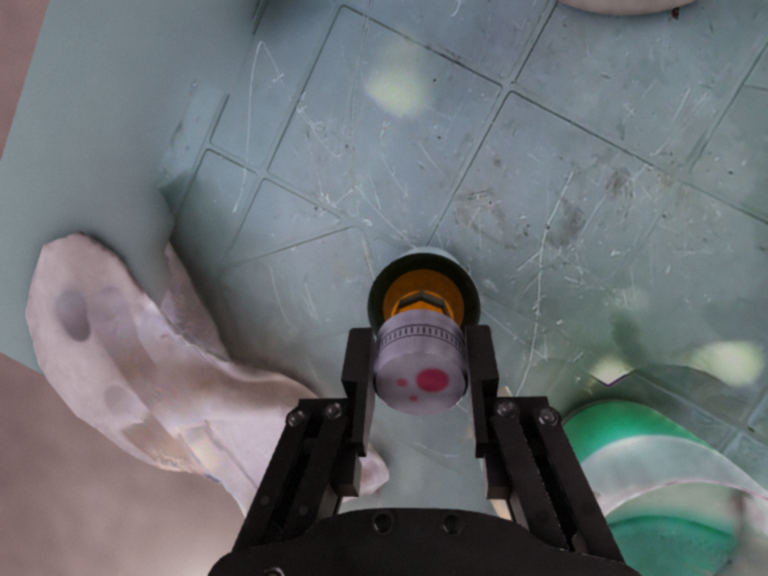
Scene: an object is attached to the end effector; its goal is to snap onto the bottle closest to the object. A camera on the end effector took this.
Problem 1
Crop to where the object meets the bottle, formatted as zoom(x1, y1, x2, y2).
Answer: zoom(360, 270, 520, 430)
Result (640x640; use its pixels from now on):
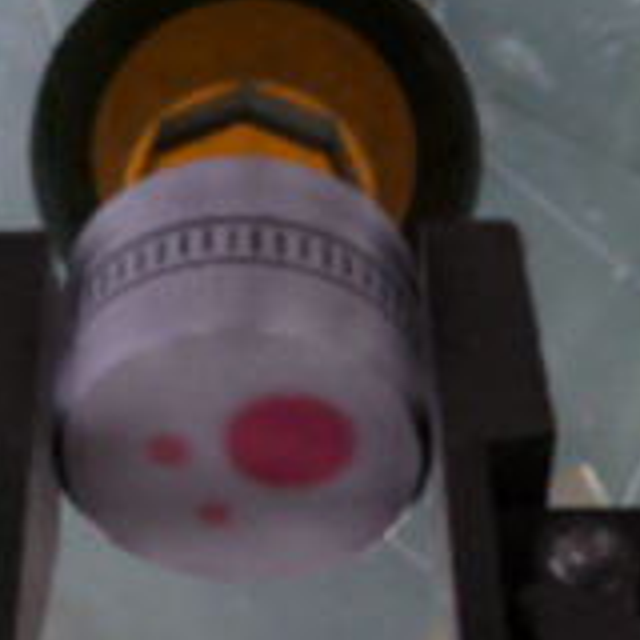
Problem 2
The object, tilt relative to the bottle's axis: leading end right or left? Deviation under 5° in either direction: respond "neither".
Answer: neither
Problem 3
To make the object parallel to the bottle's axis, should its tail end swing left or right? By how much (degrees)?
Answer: 1.6° left
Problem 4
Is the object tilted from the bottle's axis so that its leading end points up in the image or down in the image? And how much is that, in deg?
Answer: 25.5° up
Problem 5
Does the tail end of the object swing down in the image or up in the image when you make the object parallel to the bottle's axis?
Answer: Up
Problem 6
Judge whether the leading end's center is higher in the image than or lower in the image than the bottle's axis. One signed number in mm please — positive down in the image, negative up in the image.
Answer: +1.6
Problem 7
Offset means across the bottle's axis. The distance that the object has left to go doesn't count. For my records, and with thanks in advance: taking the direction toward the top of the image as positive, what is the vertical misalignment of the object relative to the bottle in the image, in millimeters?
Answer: -1.6 mm
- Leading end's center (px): (240, 297)
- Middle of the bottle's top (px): (244, 238)
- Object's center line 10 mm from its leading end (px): (240, 382)
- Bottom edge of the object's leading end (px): (238, 424)
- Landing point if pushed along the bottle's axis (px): (245, 255)
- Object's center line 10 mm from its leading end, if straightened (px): (236, 332)
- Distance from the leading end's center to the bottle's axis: 1.6 mm
